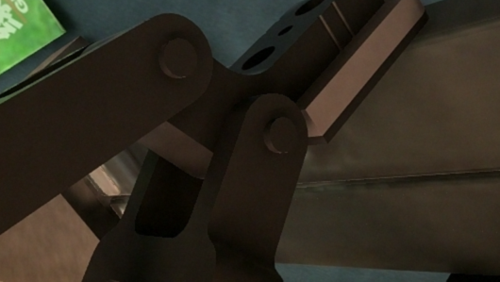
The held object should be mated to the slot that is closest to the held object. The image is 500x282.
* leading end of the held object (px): (117, 185)
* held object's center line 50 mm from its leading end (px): (202, 178)
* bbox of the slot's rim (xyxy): [19, 115, 144, 258]
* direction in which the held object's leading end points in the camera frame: [-0.60, 0.13, 0.79]
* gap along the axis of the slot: 27 mm
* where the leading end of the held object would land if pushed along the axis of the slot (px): (85, 189)
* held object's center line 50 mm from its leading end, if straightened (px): (193, 178)
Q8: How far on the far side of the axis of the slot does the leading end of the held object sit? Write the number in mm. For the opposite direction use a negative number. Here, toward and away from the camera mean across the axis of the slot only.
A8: 0
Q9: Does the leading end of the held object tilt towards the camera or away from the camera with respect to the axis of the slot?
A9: towards
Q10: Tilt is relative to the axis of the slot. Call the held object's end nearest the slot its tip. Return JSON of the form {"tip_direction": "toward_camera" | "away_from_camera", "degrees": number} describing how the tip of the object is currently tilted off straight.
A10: {"tip_direction": "toward_camera", "degrees": 4}
